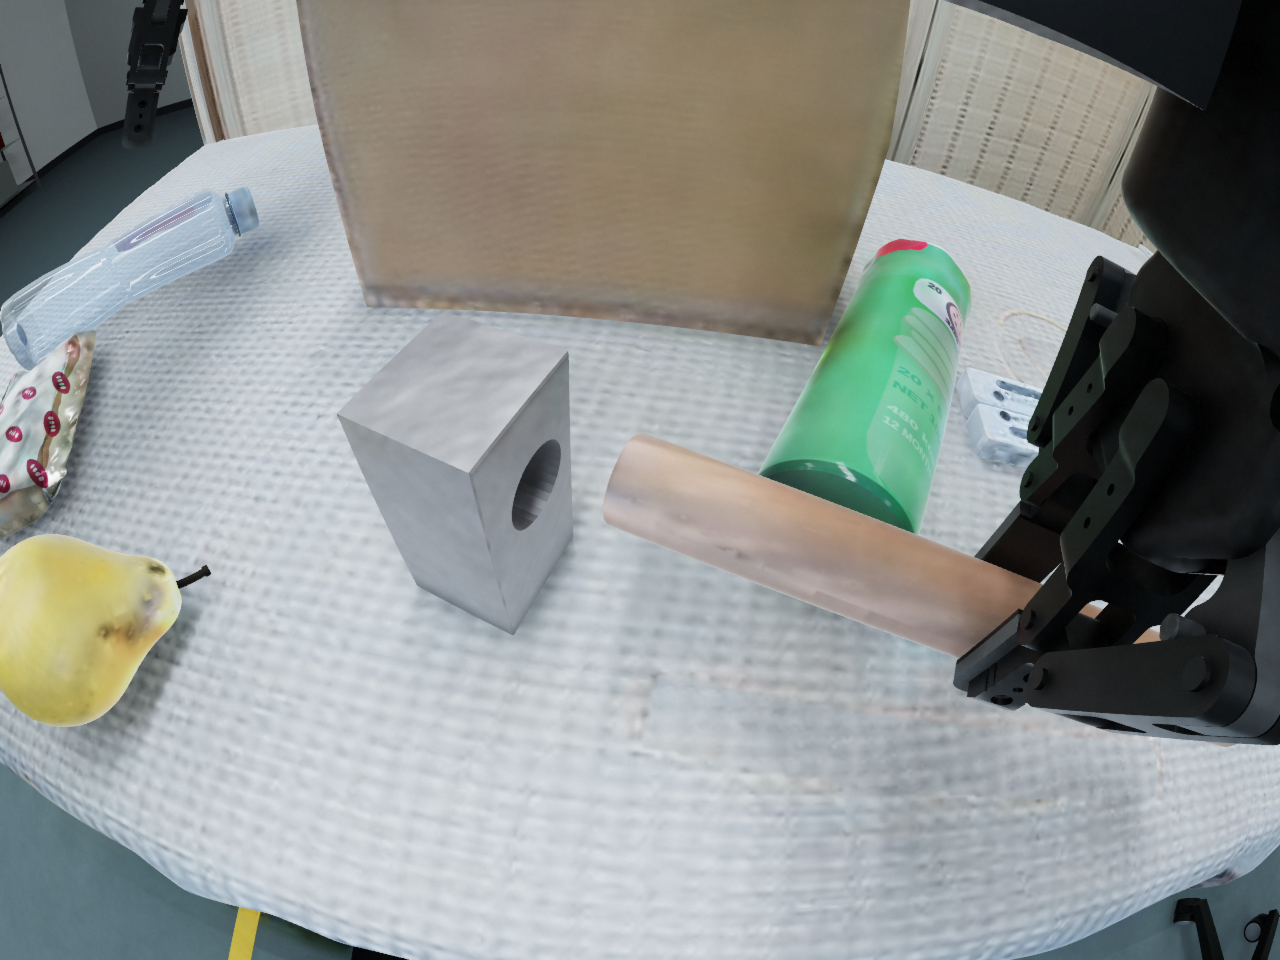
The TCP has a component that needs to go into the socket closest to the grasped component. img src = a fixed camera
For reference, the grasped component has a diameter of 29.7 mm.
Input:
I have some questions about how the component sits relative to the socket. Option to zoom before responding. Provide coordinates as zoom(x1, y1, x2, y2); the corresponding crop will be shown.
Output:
zoom(380, 200, 1000, 820)
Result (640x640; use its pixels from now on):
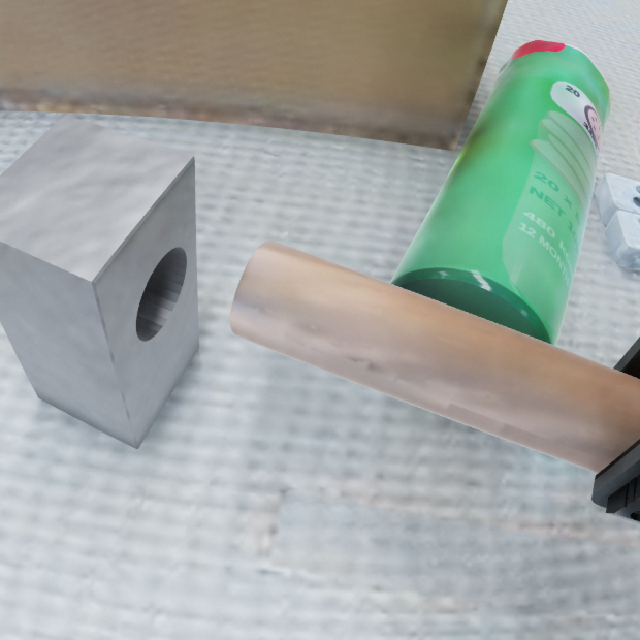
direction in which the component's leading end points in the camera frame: [-0.91, -0.35, 0.22]
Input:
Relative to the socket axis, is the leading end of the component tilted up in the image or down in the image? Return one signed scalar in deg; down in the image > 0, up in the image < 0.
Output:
1
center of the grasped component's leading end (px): (249, 286)
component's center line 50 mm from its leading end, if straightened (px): (411, 349)
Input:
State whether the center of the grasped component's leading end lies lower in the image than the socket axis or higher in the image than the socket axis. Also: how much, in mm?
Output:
higher, 11.9 mm
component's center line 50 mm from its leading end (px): (412, 348)
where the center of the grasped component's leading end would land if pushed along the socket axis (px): (177, 257)
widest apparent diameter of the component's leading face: 100 px
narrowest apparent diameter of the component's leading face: 25 px
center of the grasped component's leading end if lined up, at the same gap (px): (234, 324)
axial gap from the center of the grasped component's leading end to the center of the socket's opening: 24.1 mm
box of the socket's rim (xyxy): [136, 247, 186, 341]
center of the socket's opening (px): (162, 294)
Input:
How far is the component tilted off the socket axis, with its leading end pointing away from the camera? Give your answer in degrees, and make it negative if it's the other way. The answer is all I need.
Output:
1
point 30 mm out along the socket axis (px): (252, 331)
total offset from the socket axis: 11.9 mm
